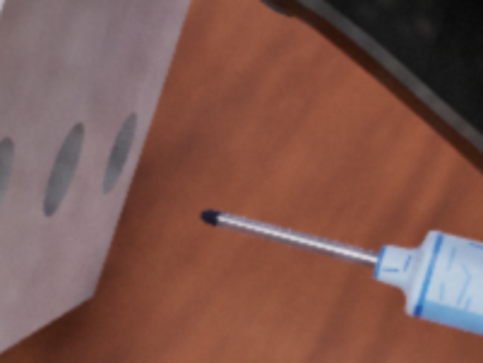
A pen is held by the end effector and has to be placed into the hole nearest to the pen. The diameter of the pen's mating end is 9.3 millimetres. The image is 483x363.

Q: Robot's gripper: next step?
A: Swing the pen's rear end 5 degrees toward the bottom of the picture, pivoting on its leading end. Then slide it straight in.

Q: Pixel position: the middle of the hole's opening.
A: x=64, y=170

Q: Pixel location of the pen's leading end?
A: x=201, y=214

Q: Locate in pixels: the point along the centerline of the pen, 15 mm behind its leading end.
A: x=337, y=250

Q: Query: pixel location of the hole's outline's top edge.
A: x=81, y=122

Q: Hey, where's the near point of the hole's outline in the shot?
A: x=53, y=166

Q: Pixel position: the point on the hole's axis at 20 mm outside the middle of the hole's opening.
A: x=233, y=230

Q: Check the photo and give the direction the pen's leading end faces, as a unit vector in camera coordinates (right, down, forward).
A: [-0.91, -0.27, 0.30]

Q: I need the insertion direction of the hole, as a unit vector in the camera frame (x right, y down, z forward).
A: [-0.89, -0.35, 0.28]

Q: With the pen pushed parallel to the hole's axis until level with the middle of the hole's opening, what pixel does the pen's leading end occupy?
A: x=66, y=166

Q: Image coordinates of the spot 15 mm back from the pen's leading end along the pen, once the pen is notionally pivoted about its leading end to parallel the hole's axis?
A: x=334, y=261

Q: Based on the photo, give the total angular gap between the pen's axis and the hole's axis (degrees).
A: 5 degrees
